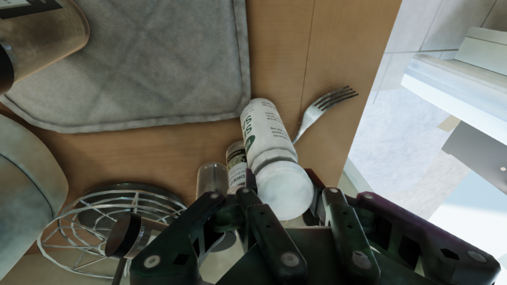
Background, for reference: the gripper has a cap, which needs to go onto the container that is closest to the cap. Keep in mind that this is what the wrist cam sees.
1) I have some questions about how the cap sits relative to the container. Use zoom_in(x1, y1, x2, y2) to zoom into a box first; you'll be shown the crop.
zoom_in(240, 130, 340, 230)
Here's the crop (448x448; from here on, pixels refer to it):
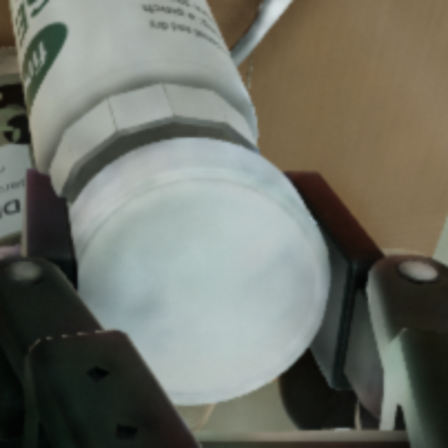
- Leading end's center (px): [185, 253]
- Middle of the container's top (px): [162, 194]
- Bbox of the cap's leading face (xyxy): [59, 136, 311, 360]
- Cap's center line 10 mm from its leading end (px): [196, 286]
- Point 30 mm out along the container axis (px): [210, 345]
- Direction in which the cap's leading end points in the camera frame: [-0.04, -0.31, 0.95]
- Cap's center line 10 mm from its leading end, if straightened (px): [201, 303]
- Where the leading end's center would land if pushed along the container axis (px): [171, 209]

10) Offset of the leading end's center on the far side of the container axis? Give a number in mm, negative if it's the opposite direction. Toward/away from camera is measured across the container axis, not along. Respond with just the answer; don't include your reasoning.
+4.4

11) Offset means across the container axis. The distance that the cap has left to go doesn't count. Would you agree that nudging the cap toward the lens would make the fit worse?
No

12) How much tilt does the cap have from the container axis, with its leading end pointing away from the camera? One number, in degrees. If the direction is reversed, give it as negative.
+21.5

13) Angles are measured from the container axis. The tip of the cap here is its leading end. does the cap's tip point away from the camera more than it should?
yes
